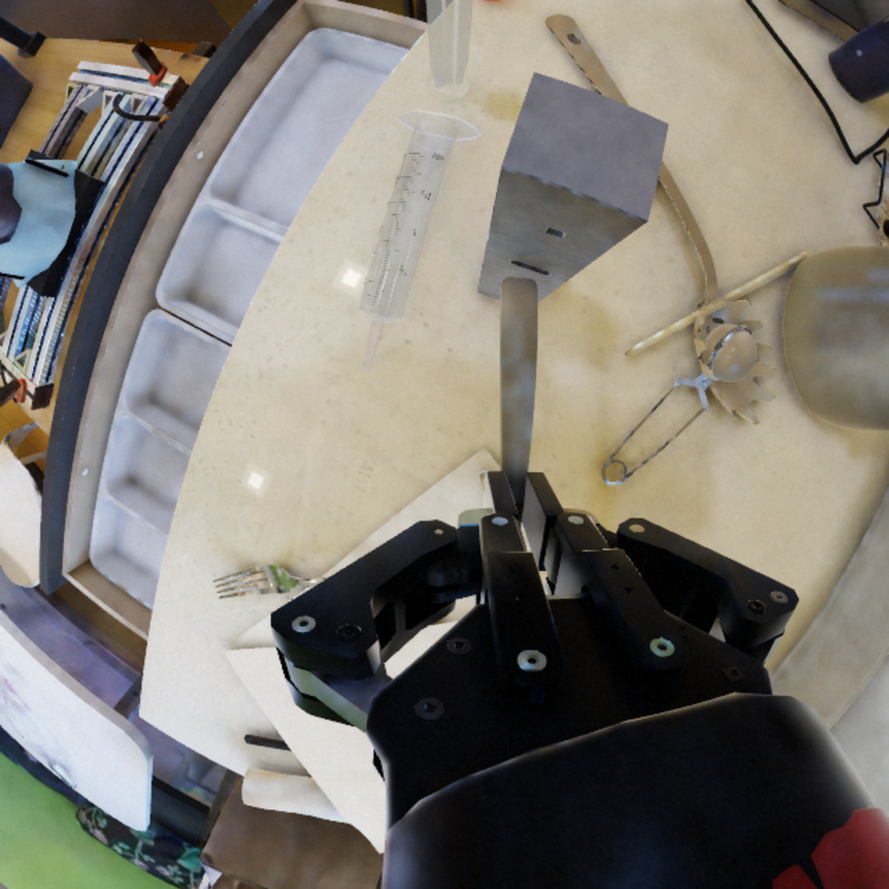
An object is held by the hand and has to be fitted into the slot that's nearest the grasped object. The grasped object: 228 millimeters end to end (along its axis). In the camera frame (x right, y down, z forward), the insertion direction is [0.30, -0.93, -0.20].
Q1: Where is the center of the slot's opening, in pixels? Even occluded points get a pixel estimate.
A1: (530, 267)
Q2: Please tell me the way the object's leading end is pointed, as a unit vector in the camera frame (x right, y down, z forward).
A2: [0.03, -1.00, -0.09]
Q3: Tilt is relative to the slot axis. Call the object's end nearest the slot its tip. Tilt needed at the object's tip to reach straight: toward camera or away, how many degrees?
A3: Toward, 5°
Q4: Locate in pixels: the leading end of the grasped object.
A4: (519, 277)
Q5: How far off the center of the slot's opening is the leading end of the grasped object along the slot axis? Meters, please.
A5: 0.0074 m
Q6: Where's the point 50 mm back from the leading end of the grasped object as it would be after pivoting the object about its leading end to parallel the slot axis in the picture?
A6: (481, 396)
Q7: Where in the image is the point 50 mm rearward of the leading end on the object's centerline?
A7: (516, 403)
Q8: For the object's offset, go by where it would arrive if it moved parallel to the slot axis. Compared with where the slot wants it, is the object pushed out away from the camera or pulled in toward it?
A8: Pulled in
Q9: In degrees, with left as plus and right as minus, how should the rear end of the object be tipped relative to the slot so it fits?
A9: +16°
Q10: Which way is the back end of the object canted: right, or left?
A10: It's canted right.
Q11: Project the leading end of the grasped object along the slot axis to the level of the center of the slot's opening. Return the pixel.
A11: (524, 260)
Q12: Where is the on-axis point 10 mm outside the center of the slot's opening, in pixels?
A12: (523, 289)
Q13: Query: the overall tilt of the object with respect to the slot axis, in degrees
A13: 17°
